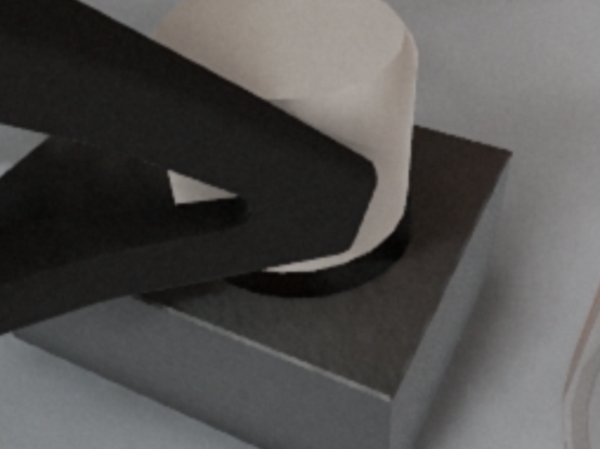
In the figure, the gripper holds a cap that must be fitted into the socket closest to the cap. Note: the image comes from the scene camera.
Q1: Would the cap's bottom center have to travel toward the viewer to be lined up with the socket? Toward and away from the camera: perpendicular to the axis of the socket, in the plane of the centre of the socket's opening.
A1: No
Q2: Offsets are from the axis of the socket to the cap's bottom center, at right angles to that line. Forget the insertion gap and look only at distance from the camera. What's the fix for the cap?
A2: Move it away from the camera.
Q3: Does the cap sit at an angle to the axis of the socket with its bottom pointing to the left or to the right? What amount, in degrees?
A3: 0.1° left
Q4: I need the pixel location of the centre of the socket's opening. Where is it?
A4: (299, 210)
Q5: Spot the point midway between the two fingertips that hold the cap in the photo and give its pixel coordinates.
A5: (360, 128)
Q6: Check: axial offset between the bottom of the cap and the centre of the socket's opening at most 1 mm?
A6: No
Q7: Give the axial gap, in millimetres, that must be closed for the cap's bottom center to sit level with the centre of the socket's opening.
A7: 14.0 mm
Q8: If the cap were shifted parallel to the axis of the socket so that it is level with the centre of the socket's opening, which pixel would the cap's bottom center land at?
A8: (297, 246)
